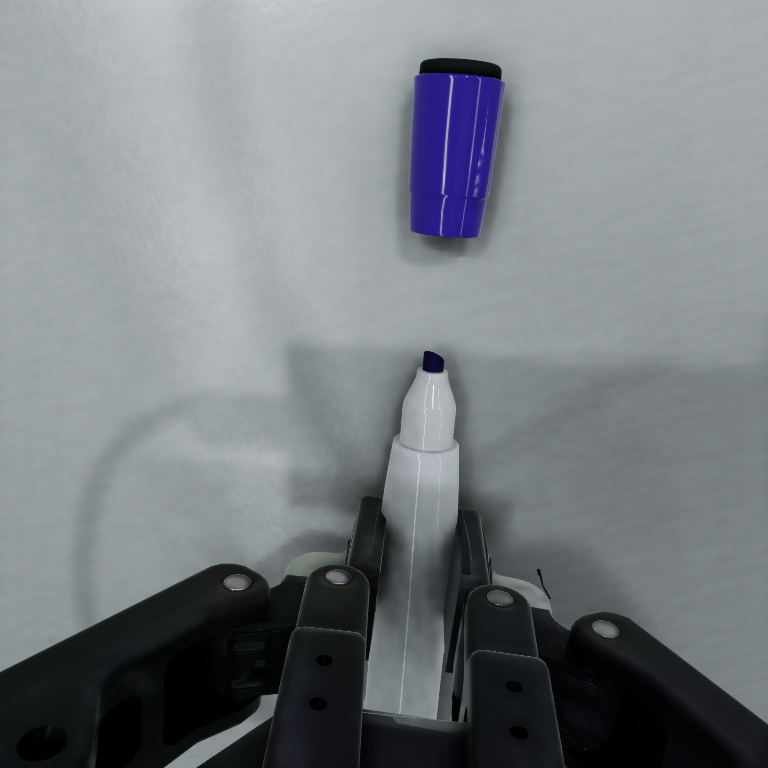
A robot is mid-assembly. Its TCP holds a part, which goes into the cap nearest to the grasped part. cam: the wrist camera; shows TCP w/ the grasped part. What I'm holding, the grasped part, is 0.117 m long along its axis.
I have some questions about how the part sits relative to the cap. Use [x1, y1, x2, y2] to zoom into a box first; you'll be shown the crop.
[280, 190, 650, 560]
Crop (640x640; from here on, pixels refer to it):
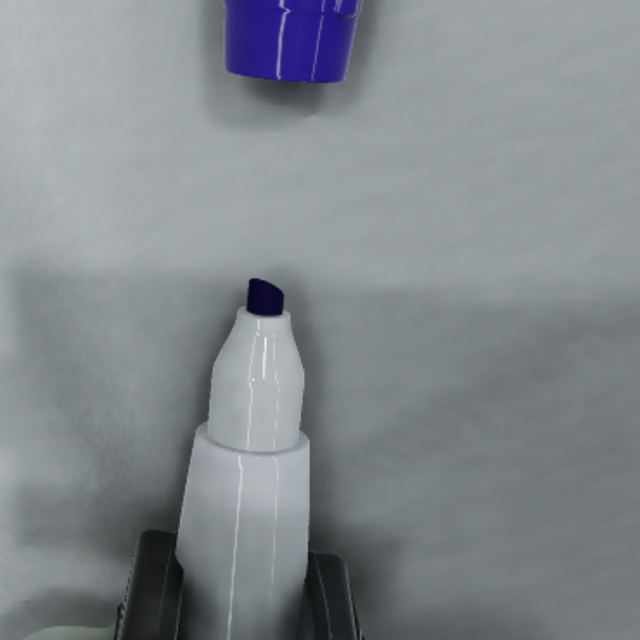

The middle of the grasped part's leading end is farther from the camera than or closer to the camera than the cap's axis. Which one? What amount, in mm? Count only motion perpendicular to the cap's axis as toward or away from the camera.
Unclear from this view: probably between 5.0 mm closer and 5.0 mm farther. I'd look again from closer, or from another side.

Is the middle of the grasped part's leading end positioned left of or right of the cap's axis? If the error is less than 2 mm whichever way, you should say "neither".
neither

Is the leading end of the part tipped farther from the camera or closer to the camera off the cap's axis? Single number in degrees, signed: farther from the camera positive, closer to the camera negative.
1

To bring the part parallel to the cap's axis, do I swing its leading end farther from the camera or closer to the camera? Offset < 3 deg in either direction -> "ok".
ok

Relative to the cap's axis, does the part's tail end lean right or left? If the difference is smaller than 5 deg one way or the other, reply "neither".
neither

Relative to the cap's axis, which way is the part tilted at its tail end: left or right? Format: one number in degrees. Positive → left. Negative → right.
0

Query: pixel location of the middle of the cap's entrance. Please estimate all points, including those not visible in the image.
(284, 75)

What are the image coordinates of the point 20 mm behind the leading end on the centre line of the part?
(249, 424)

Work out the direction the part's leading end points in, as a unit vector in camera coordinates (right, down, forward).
[0.07, -0.96, -0.27]

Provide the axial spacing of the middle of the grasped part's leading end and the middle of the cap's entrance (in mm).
25.6

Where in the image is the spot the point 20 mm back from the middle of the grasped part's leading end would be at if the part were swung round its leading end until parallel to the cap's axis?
(248, 423)
